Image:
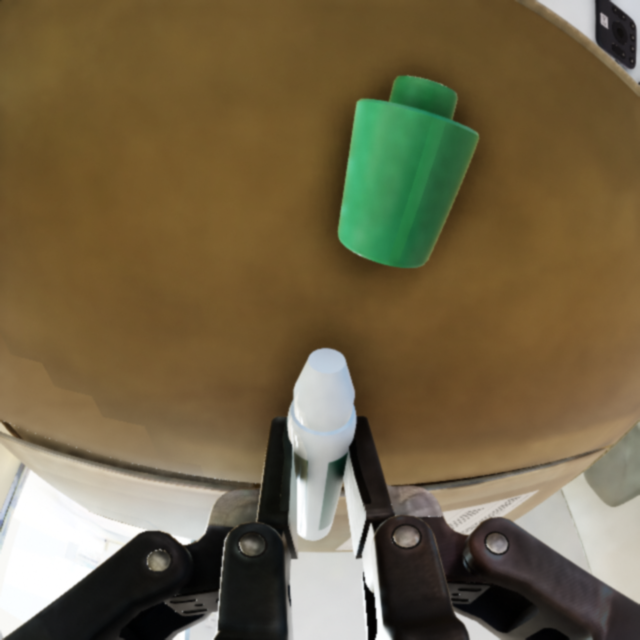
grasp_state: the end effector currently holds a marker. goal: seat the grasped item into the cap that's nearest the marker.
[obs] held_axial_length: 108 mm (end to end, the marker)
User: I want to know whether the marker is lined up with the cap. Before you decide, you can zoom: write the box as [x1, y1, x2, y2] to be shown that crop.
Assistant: [160, 160, 550, 550]
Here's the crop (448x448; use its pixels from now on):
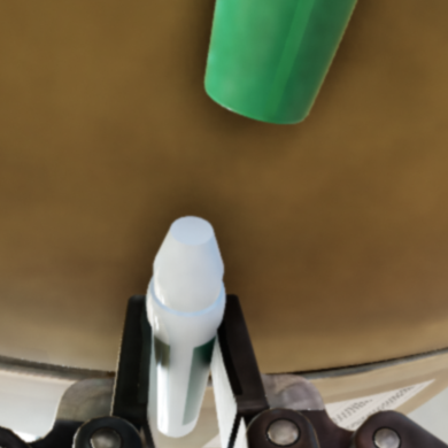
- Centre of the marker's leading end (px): (191, 230)
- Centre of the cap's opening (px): (256, 98)
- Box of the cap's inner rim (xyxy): [208, 78, 302, 122]
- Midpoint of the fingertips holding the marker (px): (182, 320)
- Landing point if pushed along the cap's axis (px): (228, 95)
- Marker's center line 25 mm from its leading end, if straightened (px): (170, 304)
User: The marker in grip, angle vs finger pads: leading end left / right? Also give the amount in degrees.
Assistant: 1° right
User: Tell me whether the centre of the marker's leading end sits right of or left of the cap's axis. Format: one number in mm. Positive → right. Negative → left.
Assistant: -4.1
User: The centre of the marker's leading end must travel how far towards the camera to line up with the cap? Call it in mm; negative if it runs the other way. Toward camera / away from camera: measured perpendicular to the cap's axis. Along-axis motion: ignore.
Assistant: -2.3
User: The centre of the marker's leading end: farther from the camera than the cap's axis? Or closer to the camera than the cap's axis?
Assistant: Closer
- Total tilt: 8°
